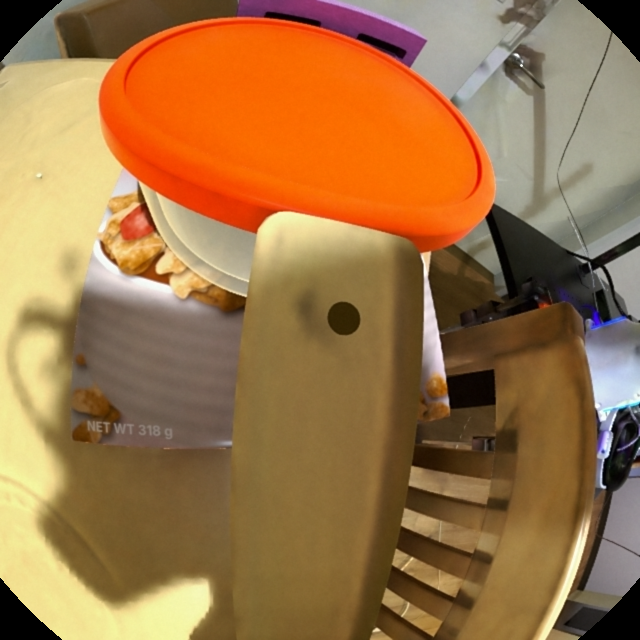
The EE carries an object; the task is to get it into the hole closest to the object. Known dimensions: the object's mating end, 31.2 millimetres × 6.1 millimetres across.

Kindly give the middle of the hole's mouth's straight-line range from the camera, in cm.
20.3 cm

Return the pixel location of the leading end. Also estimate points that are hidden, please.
(345, 231)

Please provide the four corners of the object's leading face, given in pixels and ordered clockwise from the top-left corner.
(268, 207), (421, 242), (407, 254), (265, 224)

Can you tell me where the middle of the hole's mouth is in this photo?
(292, 21)

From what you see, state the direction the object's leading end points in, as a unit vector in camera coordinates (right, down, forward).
[0.09, -0.97, 0.25]

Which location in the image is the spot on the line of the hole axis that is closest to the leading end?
(274, 234)

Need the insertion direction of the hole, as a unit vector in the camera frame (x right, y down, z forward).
[-0.05, -0.95, 0.29]

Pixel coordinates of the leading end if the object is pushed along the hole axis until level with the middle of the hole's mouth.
(314, 21)

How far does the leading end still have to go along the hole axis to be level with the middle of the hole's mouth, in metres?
Hard to tell from nearly end-on: probably 0.1560 to 0.1780 m. A look from the side would help.

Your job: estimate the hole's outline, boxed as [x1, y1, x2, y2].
[262, 10, 322, 33]

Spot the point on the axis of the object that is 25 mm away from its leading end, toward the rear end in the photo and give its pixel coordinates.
(336, 368)

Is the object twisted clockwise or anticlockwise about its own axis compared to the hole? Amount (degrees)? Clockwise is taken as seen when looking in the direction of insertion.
Anticlockwise, 4°

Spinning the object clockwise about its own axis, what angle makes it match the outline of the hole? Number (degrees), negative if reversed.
4

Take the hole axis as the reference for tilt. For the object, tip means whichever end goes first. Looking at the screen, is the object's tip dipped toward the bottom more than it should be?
No

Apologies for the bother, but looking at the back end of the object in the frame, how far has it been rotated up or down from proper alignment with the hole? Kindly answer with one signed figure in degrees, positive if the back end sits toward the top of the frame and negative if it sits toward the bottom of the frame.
-3°

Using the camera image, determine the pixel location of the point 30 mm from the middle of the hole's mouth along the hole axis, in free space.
(290, 32)

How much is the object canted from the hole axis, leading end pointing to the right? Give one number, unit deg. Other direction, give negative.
8

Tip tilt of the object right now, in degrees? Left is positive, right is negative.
-8°
